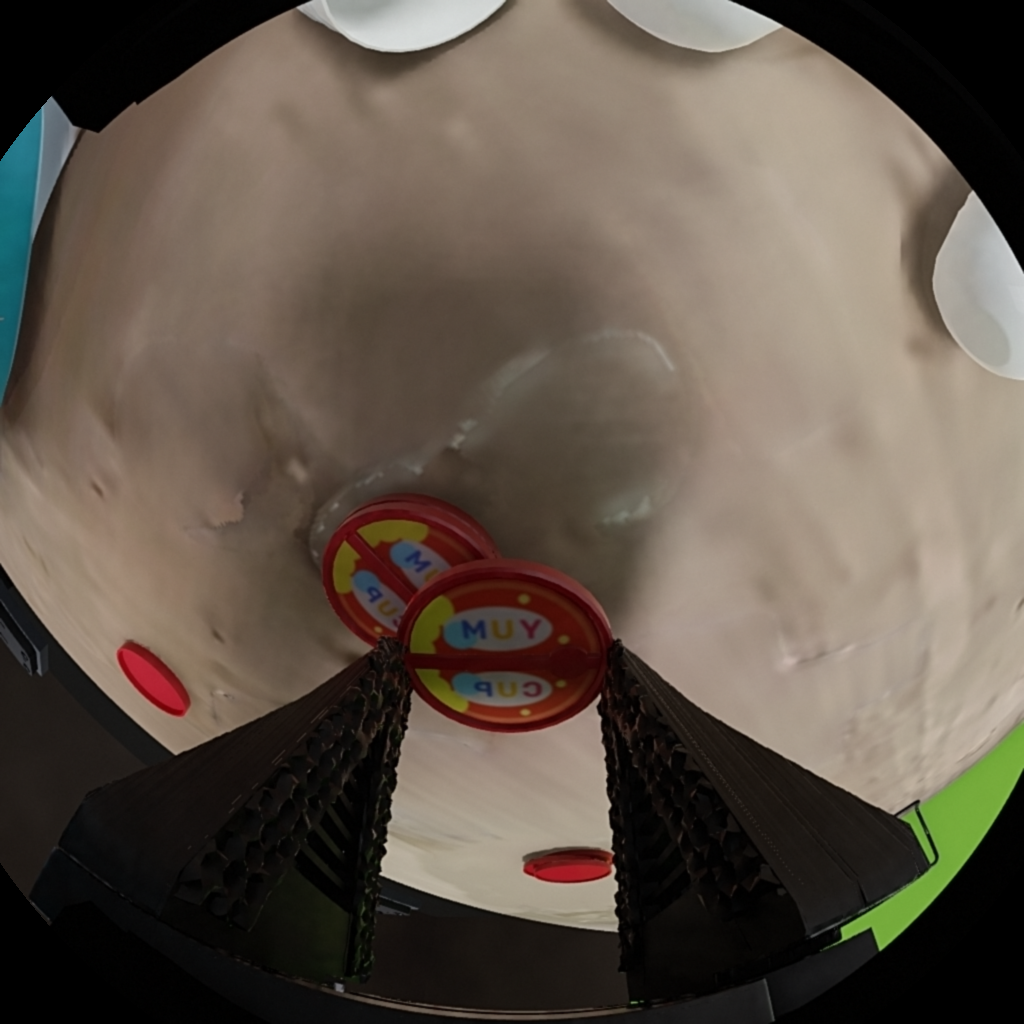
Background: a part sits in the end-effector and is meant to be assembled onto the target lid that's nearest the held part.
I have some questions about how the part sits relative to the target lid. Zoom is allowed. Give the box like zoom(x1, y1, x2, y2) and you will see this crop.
zoom(210, 330, 820, 940)
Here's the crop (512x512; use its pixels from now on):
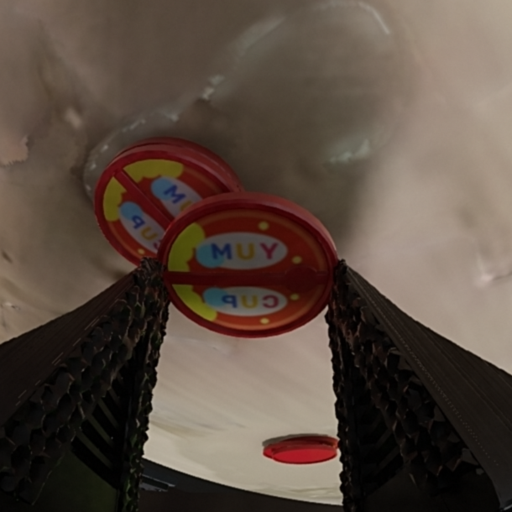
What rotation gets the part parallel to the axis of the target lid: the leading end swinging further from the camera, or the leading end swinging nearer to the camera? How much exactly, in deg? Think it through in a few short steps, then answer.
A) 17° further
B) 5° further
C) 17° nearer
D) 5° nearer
If it were straight, the part would be seen about 45° from end-on
It's seen about 40° from end-on
Its tail end leans 45 - 40 = 5° nearer to the camera, so its leading end points further from the camera
=> D
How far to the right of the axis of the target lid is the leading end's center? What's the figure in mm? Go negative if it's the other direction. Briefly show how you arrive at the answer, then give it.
Leading end at (247,271), target lid at (166,224)
Gap along the axis ≈ 13.4 mm
Pushed straight on, it lands at (250,240)
Its miss has a component of 86.1 px to the right
Scale that way ≈ 3.27 px/mm
Offset = 86.1 / 3.27 = 26.3 mm
=> 26.3
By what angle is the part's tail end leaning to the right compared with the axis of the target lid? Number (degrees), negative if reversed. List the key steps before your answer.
Leading end at (247,271)
10 mm back along its center line: (245,295)
If it were straight, that would be at (244,298)
The difference has a component of 0.7 px to the left
At about 3.88 px/mm, that's 0.7 / 3.88 = 0.2 mm
Its tail end leans asin(0.2 / 10) = 1° that way, so its leading end points to the right
=> -1
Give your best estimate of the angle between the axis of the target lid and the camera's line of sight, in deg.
41°
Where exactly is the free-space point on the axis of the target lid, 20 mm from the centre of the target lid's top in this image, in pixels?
(147,269)
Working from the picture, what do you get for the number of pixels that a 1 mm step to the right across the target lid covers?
3.2
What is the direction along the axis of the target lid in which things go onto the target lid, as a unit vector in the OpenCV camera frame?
[0.06, -0.44, 0.89]
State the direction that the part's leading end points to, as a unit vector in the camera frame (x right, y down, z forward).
[0.05, -0.36, 0.93]
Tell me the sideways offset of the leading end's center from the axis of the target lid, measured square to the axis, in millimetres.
26.4 mm
